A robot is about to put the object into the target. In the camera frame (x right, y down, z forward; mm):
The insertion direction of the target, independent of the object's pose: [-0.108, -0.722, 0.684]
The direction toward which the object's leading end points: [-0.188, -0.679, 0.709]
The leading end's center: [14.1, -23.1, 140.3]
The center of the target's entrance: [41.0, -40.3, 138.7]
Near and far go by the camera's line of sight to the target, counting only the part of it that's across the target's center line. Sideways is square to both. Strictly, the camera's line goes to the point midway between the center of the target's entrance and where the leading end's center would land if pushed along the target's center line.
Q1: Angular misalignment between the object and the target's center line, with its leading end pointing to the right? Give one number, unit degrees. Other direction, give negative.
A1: -5
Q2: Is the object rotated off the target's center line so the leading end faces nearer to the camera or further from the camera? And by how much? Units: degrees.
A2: 0°
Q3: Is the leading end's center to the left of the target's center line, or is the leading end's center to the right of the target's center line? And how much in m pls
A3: left, 0.0308 m
